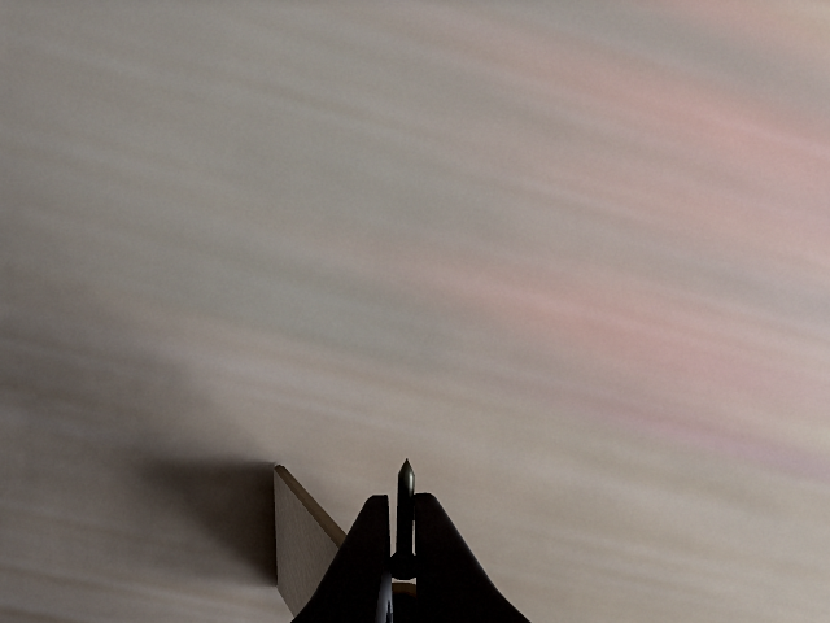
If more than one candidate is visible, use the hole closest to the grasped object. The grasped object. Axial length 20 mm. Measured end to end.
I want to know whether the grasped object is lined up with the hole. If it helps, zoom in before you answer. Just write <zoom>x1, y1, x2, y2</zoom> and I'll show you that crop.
<zoom>270, 343, 550, 623</zoom>
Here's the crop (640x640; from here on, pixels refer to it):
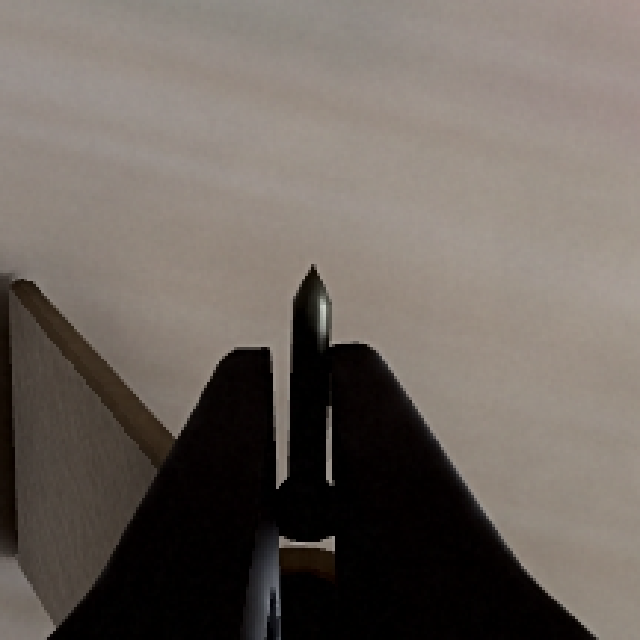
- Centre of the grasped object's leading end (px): (305, 517)
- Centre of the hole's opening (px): (298, 603)
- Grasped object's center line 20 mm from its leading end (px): (313, 263)
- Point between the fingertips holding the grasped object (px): (302, 413)
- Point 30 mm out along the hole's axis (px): (306, 222)
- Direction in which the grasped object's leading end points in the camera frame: [-0.03, 0.97, 0.23]
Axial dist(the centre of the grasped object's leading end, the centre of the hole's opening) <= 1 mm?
No
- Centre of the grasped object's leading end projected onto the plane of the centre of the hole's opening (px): (304, 585)
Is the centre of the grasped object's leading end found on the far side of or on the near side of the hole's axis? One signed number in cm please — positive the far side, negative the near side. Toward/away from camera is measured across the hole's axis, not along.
+0.19
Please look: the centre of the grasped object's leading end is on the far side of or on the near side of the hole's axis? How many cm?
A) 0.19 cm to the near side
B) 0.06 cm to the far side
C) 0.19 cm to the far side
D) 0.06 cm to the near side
C
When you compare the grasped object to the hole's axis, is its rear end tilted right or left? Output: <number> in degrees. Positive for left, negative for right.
0
